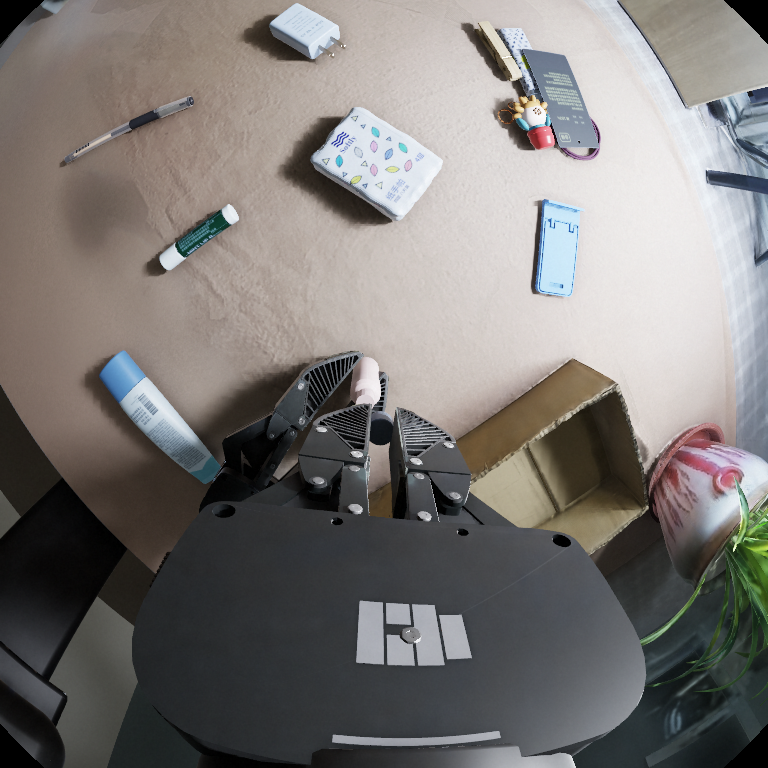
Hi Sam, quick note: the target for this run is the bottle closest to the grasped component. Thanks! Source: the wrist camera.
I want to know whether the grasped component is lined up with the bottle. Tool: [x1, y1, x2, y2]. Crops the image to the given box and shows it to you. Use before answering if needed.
[330, 390, 430, 490]
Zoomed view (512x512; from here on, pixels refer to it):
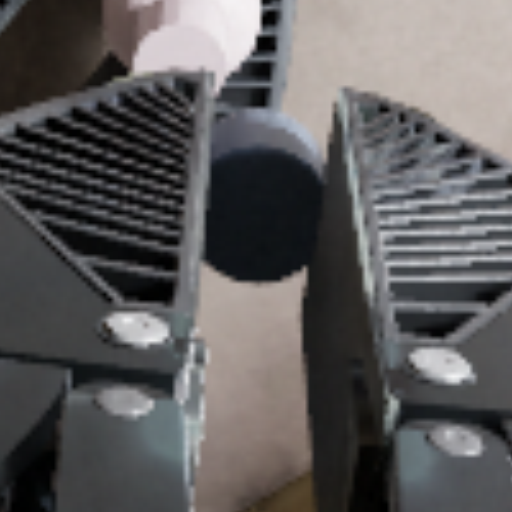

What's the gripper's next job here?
Tilt the grasped component's rear end 7° away from the viewer, pivoting on its leading end. Move the grasped component 8.6 mm to the left and 1.6 mm toward the viewer. Then push it straight on.
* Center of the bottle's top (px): (180, 67)
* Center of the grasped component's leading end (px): (256, 172)
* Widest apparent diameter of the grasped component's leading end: 137 px
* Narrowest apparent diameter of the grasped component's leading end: 129 px
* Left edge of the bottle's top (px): (133, 67)
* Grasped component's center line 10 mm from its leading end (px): (257, 203)
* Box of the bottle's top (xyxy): [134, 24, 226, 109]
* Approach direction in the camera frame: [-0.04, -0.34, 0.94]
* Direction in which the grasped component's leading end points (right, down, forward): [-0.02, -0.22, 0.98]
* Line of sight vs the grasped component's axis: 19°
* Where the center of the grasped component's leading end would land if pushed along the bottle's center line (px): (250, 77)
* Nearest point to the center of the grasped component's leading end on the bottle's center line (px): (177, 160)
